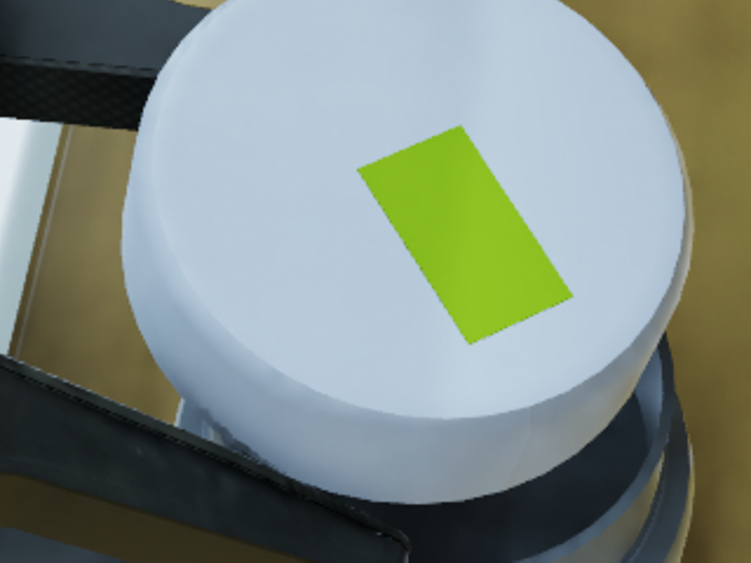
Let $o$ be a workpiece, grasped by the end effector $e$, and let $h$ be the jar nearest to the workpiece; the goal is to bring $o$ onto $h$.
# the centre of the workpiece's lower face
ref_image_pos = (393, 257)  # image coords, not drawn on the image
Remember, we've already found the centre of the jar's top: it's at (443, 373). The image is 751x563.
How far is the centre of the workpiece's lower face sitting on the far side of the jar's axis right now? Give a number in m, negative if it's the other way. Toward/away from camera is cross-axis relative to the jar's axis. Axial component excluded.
0.003
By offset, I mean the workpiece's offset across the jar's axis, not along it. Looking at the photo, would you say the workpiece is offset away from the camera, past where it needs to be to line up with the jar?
Yes
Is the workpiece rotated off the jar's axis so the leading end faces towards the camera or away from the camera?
Away
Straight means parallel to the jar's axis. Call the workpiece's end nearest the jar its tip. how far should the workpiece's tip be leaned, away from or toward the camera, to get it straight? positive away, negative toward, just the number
-3.6°
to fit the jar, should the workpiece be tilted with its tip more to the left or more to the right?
right
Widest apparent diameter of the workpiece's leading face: 546 px
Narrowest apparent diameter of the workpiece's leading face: 468 px
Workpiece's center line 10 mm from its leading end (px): (413, 199)
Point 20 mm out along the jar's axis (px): (457, 247)
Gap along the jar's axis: 0.013 m
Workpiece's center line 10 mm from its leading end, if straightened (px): (399, 191)
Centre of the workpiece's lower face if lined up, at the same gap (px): (452, 296)
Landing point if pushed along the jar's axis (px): (387, 335)
